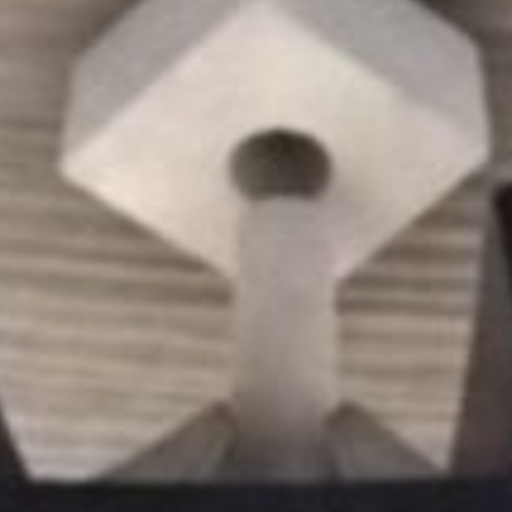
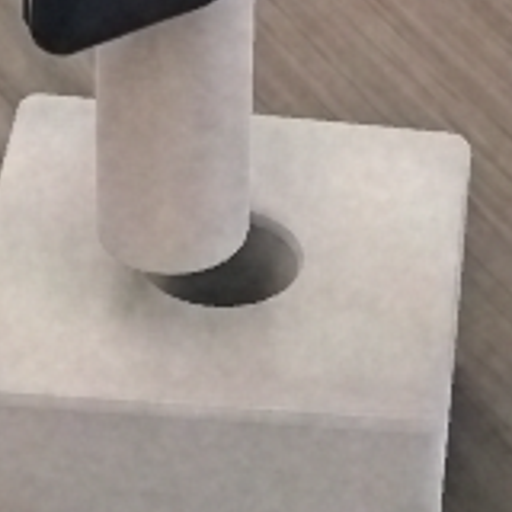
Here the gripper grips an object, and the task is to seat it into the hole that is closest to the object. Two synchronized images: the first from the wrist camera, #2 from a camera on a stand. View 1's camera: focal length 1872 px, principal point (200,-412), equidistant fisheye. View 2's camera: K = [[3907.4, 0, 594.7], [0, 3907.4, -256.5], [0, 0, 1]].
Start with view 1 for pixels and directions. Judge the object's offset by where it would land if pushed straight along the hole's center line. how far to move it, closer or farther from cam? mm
closer, 4 mm
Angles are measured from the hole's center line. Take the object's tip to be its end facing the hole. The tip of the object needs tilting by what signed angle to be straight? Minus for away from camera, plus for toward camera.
-1.6°
